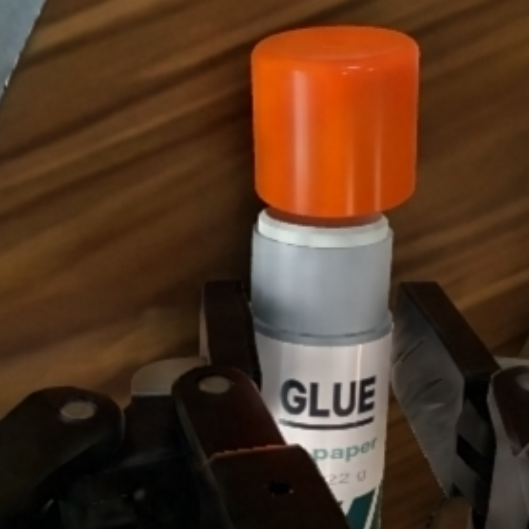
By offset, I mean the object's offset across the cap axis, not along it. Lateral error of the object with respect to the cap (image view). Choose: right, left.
Left

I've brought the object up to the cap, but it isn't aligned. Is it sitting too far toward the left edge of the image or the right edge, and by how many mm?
The left edge, 2.1 mm

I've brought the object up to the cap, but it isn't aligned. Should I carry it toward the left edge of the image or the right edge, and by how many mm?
The right edge, 2.1 mm

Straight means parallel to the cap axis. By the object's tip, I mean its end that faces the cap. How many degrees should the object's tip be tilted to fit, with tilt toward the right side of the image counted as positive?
-3°

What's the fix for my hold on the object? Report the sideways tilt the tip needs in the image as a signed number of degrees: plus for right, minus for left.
-3°

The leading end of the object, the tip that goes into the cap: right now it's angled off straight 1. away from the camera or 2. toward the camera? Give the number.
1

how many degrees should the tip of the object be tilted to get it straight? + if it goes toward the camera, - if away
+9°

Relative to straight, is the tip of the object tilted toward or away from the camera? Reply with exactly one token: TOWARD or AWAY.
AWAY
